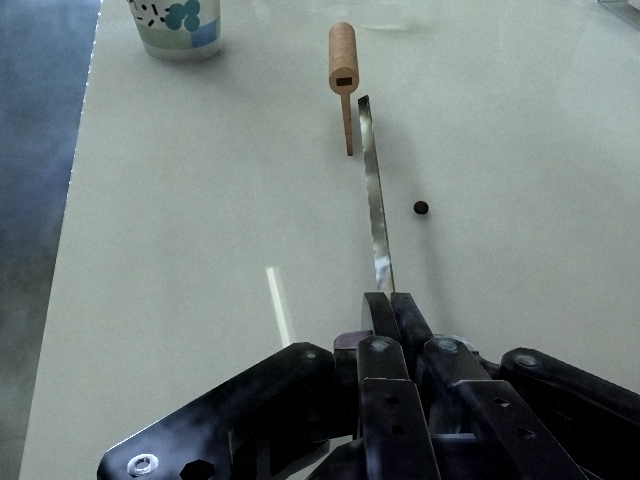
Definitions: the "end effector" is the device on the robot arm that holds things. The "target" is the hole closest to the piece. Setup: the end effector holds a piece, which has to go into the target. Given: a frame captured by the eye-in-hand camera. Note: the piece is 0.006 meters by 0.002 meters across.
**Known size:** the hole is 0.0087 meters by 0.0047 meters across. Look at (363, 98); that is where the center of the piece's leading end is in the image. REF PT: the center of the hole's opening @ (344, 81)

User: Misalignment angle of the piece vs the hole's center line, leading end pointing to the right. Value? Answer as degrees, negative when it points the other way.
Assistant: -1
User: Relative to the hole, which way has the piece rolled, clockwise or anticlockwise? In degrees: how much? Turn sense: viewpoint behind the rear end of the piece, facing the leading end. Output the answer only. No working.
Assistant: anticlockwise, 26°
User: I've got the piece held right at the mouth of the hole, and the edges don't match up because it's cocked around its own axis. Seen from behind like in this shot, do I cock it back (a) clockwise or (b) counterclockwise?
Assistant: a
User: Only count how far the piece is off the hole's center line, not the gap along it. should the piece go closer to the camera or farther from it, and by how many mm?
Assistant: closer to the camera, 7.0 mm
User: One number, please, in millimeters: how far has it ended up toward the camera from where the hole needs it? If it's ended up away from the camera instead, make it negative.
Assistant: -7.0 mm
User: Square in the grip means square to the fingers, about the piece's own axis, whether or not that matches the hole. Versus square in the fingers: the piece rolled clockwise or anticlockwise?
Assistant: anticlockwise
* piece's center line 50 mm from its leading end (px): (369, 152)
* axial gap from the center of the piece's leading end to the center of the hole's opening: 7.3 mm
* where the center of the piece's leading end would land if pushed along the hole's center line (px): (362, 91)
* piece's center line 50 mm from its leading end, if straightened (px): (368, 152)
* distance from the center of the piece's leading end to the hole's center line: 12.0 mm
